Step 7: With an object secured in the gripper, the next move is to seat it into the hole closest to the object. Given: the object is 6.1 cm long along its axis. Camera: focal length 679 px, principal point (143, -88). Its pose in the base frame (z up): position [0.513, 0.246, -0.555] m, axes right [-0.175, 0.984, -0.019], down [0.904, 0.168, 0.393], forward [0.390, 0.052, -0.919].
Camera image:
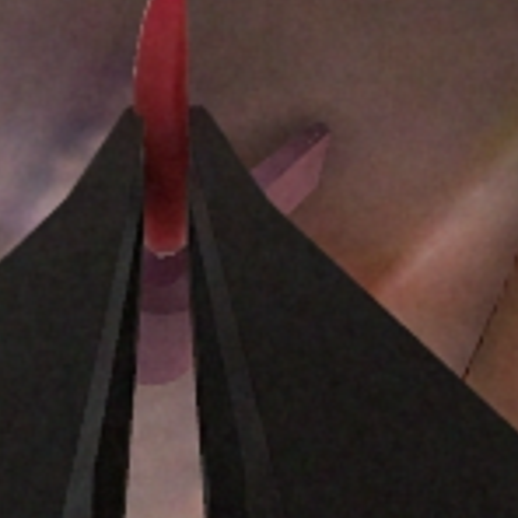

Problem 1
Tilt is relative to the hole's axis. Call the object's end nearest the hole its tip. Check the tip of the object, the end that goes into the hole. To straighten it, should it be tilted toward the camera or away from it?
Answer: Toward the camera

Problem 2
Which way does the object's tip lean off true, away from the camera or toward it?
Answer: Away

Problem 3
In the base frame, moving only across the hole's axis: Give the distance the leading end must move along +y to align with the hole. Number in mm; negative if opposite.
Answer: -0.2

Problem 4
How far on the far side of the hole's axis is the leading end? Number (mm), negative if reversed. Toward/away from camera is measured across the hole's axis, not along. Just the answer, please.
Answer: -5.0

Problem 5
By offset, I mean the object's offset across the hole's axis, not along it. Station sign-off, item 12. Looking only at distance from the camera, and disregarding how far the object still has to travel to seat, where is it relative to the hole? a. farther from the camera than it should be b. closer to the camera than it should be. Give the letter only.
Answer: b

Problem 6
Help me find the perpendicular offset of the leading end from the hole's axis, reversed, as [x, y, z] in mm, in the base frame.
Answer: [0.0, -0.2, -5.1]

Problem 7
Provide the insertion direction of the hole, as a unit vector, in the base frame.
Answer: [1.00, 0.08, 0.00]

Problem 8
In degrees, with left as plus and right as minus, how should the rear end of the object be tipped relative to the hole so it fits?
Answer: -6°

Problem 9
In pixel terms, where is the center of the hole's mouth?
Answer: (157, 261)

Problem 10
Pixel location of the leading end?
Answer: (164, 247)

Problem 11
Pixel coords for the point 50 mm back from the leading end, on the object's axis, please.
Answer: (164, 12)

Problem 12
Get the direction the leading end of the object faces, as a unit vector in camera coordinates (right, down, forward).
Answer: [0.01, 0.90, 0.44]

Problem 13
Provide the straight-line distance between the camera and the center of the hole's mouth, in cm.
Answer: 14.6 cm

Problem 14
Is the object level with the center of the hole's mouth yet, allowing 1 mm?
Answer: no

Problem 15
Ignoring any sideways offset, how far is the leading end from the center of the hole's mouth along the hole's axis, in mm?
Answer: 9.9 mm

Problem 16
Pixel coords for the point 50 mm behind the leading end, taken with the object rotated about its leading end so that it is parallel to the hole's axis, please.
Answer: (201, 5)

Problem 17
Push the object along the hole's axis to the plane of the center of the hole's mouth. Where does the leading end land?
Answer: (158, 285)
